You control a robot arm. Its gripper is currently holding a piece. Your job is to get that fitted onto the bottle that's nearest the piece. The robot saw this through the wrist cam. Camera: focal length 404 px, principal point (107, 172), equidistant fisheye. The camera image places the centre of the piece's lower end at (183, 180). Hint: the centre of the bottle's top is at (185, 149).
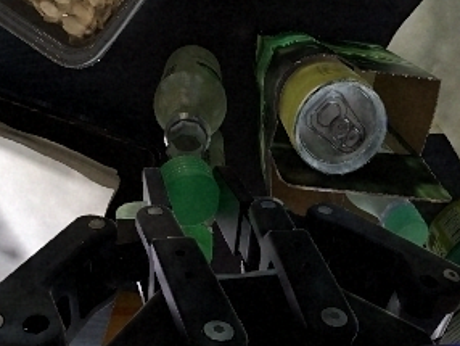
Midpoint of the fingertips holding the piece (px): (185, 187)
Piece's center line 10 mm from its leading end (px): (187, 192)
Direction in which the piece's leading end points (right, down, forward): [-0.01, -0.46, 0.89]
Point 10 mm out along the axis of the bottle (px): (184, 158)
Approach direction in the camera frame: [0.21, -0.47, 0.86]
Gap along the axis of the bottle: 31 mm
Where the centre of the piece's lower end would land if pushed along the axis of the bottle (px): (186, 150)
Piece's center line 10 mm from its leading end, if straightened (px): (181, 192)
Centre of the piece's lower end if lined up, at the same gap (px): (182, 179)
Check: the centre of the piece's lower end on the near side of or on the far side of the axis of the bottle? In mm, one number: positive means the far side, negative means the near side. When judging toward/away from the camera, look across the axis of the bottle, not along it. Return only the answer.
0
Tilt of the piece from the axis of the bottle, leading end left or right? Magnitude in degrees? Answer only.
13° left
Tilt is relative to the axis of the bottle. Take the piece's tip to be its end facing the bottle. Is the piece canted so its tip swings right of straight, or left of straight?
Left
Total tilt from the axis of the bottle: 13°
